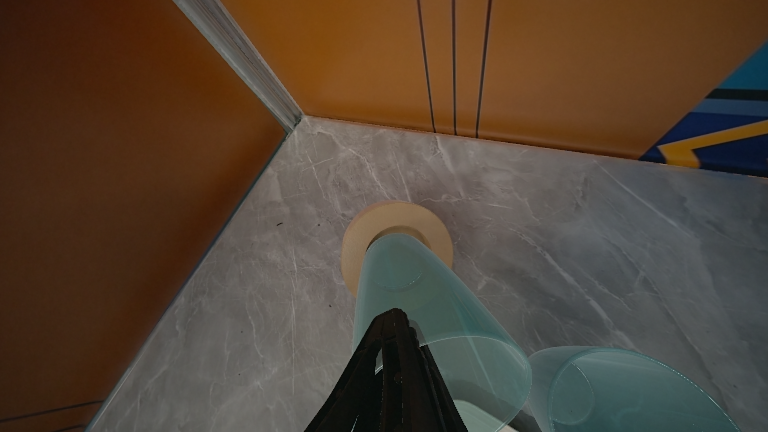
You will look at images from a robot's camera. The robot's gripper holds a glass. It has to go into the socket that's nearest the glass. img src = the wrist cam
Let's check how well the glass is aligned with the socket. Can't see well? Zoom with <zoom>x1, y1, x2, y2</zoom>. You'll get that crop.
<zoom>310, 160, 480, 330</zoom>
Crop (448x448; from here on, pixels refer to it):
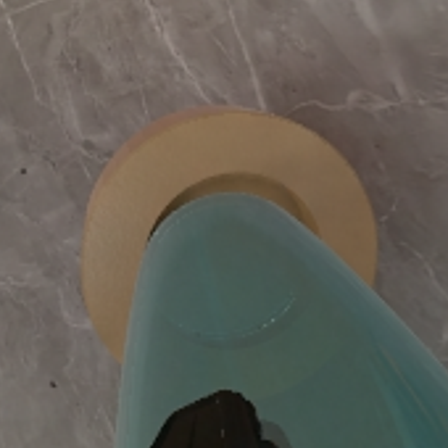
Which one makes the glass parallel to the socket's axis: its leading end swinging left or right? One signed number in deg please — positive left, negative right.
1
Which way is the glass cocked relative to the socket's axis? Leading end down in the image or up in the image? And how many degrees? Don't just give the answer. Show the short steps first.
Leading end at (224, 266)
50 mm back along its center line: (259, 368)
If it were straight, that would be at (263, 331)
The difference has a component of 39.4 px down in the image
At about 3.66 px/mm, that's 39.4 / 3.66 = 10.8 mm
Its back end leans asin(10.8 / 50) = 12° that way, so its leading end points up in the image
Answer: Up, 12 degrees
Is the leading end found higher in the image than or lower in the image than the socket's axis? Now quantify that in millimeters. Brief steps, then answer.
Leading end at (224, 266), socket at (235, 262)
Gap along the axis ≈ 8.1 mm
Pushed straight in, it lands at (219, 259)
Its miss has a component of 4.5 px up in the image
Scale that way ≈ 2.74 px/mm
Offset = 4.5 / 2.74 = 1.6 mm
Answer: Higher, 1.6 mm
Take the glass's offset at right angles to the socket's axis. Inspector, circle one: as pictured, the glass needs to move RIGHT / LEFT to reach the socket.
Right
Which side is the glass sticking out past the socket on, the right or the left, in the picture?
left
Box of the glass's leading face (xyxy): [140, 190, 304, 336]
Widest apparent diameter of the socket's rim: 184 px
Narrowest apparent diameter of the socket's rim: 172 px
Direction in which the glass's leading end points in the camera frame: [-0.14, -0.35, 0.93]
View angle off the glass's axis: 33 degrees
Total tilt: 12 degrees
